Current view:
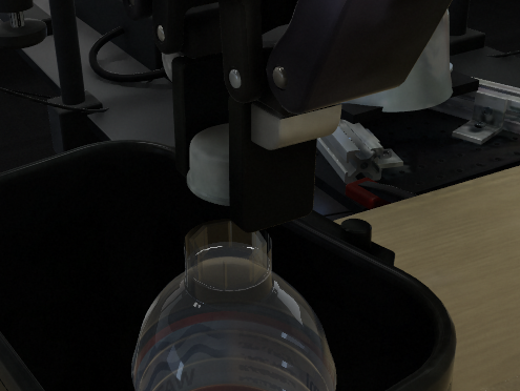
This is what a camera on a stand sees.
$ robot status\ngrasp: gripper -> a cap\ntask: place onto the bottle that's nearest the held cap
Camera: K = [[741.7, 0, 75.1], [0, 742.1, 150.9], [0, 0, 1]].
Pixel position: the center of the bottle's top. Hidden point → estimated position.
(227, 240)
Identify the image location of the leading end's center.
(239, 180)
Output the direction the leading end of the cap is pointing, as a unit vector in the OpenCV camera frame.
[0.10, 0.89, 0.44]
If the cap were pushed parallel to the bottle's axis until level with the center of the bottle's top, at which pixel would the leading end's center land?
(240, 238)
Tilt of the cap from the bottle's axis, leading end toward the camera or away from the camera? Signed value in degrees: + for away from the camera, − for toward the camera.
0
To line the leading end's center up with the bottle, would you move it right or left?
left
